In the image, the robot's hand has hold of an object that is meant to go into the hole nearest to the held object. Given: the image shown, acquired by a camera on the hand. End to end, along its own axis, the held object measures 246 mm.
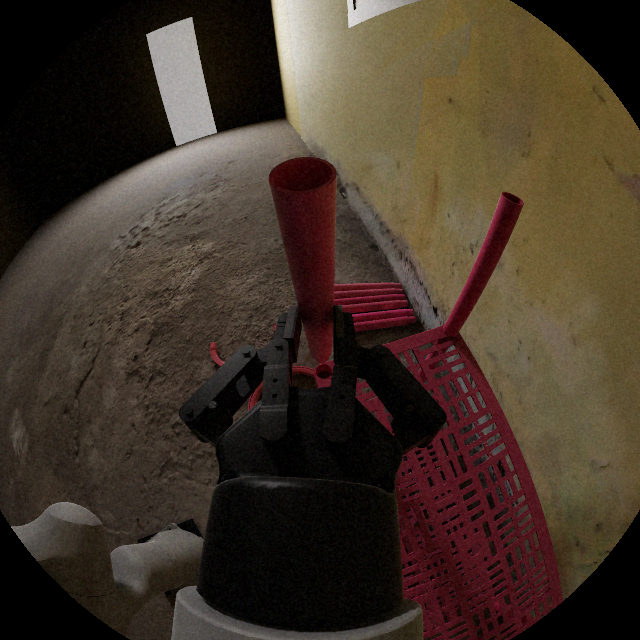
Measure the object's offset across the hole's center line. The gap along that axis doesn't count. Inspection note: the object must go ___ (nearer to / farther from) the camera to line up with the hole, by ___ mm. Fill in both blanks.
Nearer to, 5.1 mm

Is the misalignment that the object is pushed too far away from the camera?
Yes

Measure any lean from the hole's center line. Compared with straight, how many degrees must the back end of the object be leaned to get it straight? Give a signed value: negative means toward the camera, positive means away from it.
+13.1°

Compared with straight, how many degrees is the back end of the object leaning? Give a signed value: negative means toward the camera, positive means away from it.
-13.1°

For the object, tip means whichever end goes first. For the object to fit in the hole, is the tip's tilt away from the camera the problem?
Yes
